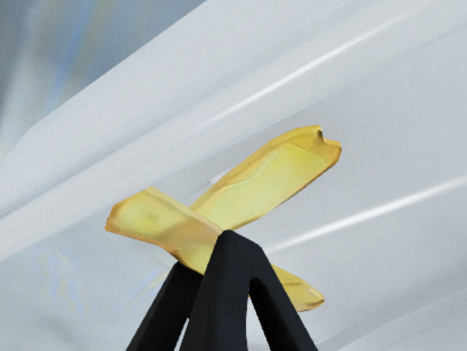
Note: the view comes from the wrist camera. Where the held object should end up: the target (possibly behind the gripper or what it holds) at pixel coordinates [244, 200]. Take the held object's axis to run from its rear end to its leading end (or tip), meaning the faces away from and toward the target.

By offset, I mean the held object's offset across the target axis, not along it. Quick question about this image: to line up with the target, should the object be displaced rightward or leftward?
It should be displaced rightward.

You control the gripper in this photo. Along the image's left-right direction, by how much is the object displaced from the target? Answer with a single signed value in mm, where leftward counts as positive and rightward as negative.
+5.9 mm

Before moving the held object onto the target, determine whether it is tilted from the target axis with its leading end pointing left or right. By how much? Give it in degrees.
1 degree left

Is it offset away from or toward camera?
Toward
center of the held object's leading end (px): [226, 260]
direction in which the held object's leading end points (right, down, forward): [0.03, -0.70, 0.71]
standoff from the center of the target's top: 27.2 mm
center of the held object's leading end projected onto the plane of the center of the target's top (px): [228, 194]
